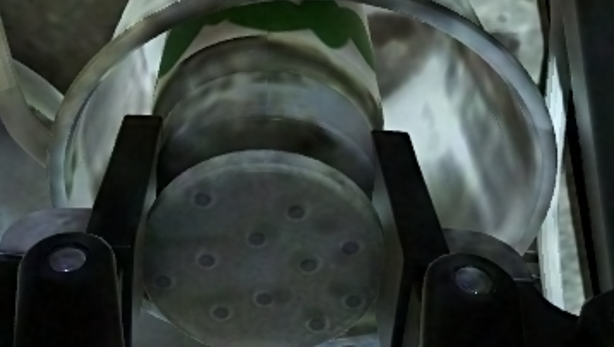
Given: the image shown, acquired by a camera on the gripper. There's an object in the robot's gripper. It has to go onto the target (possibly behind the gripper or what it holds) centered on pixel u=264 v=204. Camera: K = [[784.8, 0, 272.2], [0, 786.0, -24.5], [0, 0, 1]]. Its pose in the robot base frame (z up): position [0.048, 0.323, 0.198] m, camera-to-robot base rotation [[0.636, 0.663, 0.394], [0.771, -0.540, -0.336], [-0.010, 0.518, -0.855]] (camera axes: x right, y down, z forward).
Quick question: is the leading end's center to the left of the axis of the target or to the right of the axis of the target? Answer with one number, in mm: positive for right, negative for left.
0
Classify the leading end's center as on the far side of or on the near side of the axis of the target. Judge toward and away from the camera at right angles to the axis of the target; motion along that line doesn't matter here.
near side
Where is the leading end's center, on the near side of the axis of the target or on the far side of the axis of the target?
near side
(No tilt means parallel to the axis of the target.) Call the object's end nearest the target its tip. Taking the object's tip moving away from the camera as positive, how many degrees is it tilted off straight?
7°
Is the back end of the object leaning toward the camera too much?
Yes
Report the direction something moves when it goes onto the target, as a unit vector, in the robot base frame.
[0.00, 0.00, -1.00]
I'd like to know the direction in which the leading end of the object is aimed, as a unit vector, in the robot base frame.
[0.10, -0.08, -0.99]
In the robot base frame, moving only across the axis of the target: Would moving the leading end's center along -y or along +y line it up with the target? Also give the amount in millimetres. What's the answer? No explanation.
2 mm -y
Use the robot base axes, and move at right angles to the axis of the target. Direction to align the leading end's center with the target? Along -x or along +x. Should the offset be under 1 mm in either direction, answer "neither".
+x
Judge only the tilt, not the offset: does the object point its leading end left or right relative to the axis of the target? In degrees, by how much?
0°
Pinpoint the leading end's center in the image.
(262, 245)
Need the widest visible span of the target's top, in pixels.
233
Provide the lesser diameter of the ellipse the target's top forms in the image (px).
163
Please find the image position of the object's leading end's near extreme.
(265, 145)
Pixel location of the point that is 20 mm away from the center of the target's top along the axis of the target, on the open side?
(262, 304)
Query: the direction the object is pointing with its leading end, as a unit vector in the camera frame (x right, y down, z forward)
[0.00, -0.40, 0.91]
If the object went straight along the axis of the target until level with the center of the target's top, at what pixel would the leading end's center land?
(264, 192)
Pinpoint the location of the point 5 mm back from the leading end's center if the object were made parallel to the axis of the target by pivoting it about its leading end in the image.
(262, 272)
